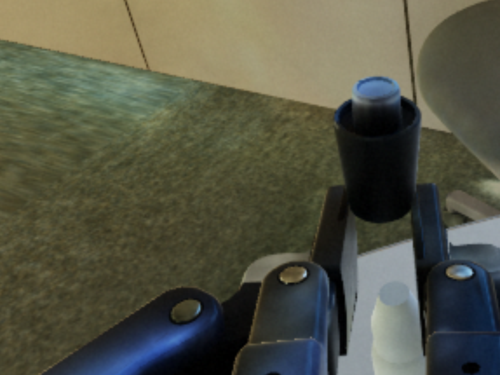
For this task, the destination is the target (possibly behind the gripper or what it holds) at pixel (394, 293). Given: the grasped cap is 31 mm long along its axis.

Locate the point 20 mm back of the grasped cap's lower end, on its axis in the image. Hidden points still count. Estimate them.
[377, 128]
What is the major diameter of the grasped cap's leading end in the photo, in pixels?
67
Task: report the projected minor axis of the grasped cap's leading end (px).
43
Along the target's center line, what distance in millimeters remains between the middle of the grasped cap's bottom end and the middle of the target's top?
33 mm
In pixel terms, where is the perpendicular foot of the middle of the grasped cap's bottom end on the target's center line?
[379, 196]
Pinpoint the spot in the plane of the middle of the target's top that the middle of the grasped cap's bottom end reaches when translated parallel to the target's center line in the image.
[396, 299]
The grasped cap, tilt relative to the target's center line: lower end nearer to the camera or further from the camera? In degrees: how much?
2 degrees nearer
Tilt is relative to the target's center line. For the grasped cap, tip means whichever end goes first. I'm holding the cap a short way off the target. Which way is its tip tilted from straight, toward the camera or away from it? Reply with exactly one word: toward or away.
toward
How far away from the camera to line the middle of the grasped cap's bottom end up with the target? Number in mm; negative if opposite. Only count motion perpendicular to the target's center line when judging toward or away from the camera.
2
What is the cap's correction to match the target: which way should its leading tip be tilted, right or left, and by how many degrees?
Right, 4 degrees
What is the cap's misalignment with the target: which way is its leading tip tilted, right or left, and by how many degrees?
Left, 4 degrees
